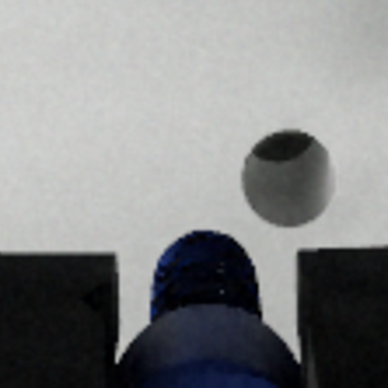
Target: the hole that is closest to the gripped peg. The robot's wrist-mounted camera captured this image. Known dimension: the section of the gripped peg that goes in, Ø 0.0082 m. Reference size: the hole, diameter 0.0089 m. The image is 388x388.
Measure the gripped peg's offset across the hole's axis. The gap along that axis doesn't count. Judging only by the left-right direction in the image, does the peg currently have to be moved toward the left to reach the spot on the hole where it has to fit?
No
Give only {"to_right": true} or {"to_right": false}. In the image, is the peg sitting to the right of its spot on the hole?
{"to_right": false}
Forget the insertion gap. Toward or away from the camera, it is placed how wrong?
Too much toward the camera
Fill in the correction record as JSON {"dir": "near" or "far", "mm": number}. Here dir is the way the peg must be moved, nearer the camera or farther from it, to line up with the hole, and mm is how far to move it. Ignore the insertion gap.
{"dir": "far", "mm": 3.2}
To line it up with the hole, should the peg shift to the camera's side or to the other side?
the other side
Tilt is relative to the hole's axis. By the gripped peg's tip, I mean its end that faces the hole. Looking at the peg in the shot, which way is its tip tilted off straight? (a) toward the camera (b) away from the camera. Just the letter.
b
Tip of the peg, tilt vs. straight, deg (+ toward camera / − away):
-7°
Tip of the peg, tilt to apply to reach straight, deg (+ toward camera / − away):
7°
